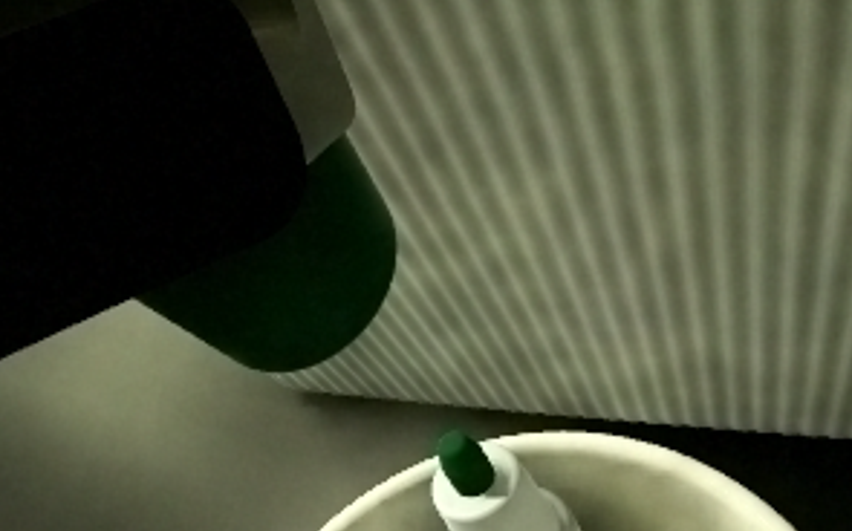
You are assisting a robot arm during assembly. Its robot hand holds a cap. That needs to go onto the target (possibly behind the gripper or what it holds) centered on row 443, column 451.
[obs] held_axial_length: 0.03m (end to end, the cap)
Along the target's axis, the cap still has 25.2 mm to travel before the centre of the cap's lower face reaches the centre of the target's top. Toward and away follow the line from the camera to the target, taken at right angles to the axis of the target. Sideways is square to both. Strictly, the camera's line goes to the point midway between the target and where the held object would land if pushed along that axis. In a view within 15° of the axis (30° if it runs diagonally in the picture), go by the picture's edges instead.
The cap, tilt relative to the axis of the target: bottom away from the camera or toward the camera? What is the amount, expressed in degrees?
5° away
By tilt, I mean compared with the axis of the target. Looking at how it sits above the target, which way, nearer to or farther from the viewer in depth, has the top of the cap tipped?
Toward the viewer
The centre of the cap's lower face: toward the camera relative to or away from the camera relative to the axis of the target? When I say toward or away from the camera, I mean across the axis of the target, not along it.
Away
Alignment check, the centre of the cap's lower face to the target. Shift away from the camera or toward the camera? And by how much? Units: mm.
1.7 mm toward
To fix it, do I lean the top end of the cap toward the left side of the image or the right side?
Right side
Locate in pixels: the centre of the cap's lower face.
(301, 273)
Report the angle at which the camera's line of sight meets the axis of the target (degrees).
38
